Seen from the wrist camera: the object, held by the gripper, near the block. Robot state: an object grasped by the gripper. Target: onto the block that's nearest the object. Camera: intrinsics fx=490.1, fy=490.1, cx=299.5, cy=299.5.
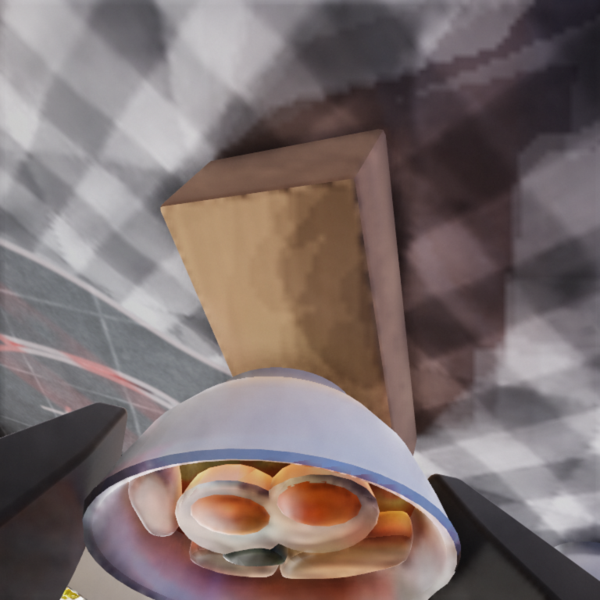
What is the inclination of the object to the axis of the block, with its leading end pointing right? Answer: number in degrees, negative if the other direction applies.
-15.6
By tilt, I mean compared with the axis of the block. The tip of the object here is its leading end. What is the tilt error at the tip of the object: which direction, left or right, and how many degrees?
Left, 15.6°
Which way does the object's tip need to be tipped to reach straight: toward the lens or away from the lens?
Toward the lens, by 6.4°.
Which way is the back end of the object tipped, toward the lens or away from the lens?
Toward the lens
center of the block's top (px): (302, 379)
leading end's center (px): (283, 417)
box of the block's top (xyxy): [148, 180, 410, 511]
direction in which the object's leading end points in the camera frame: [0.06, -0.64, 0.77]
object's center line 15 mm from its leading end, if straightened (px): (238, 512)
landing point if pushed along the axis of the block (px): (300, 380)
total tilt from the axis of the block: 16.9°
